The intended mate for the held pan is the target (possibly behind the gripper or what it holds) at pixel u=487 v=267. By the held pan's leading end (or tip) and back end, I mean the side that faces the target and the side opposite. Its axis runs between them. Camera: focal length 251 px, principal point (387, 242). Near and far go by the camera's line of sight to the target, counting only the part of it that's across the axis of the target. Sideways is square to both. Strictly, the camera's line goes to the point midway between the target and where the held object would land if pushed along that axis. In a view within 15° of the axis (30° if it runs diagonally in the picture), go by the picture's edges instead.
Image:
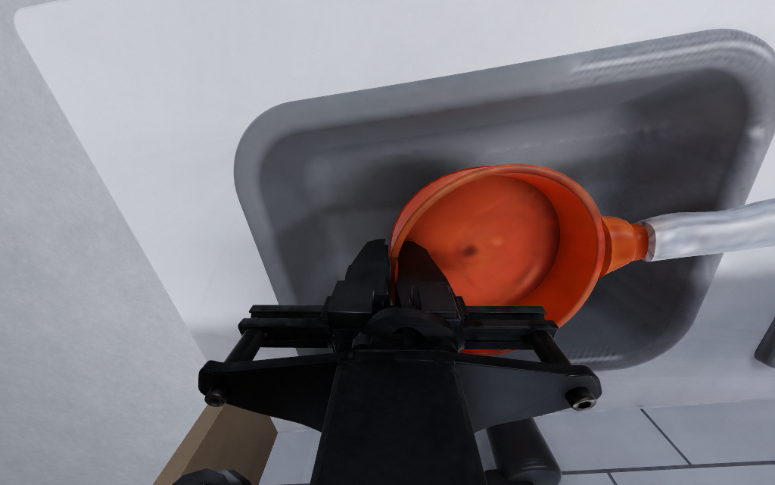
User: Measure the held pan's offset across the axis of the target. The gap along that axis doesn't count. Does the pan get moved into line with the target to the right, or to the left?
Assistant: right
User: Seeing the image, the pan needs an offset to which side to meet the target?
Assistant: The right
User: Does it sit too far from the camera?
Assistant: No.
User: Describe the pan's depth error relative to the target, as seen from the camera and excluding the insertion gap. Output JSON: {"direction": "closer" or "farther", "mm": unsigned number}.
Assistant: {"direction": "closer", "mm": 12.3}
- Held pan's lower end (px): (475, 252)
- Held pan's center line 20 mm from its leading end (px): (488, 271)
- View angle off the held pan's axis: 31 deg
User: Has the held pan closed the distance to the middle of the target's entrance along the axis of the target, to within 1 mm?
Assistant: Yes
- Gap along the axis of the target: 0.07 cm
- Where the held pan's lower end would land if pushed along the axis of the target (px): (474, 251)
